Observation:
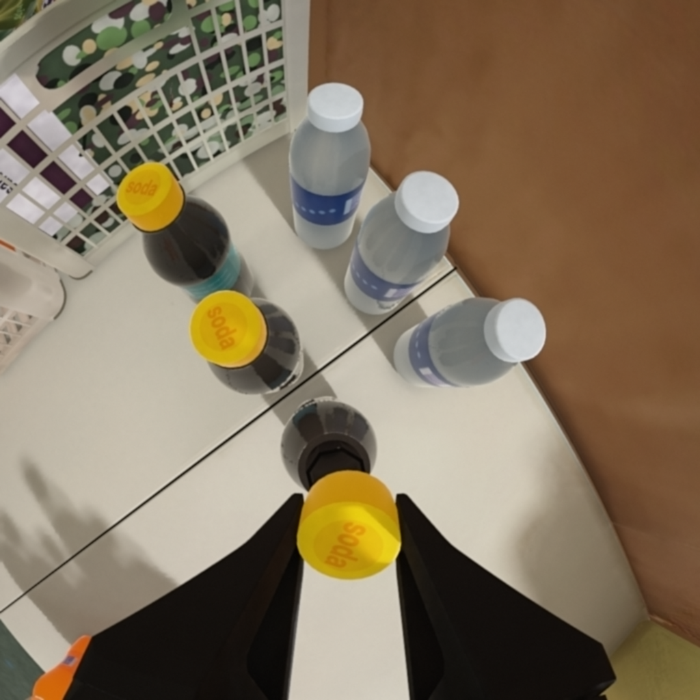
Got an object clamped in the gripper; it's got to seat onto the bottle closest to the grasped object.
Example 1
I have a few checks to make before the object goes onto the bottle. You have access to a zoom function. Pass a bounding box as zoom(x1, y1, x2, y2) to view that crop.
zoom(280, 400, 450, 570)
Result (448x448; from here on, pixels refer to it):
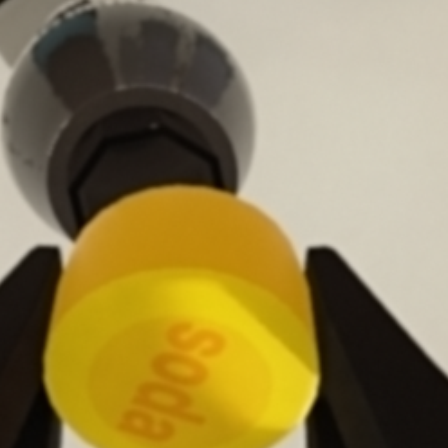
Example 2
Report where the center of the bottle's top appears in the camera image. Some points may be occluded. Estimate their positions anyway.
(149, 203)
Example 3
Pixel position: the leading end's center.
(183, 288)
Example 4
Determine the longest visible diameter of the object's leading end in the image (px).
237 px
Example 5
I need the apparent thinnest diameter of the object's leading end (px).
193 px
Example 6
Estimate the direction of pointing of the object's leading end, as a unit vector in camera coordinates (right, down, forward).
[0.01, -0.13, 0.99]
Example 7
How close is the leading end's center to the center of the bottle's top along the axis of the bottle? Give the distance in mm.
Unclear when looking along the axis: about 18 to 32 mm. A look from the side would help.
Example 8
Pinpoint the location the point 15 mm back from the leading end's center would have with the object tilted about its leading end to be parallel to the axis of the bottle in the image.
(198, 335)
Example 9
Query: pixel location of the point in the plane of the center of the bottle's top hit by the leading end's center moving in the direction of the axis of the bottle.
(165, 233)
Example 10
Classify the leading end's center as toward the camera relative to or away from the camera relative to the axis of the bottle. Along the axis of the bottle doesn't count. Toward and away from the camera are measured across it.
Away
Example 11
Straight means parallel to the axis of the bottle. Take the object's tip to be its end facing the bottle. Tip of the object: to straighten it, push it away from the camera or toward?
Away
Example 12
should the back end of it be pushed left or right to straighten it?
right
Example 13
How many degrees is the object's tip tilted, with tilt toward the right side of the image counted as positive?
10°
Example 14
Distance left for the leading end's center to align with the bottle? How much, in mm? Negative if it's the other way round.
+1.0
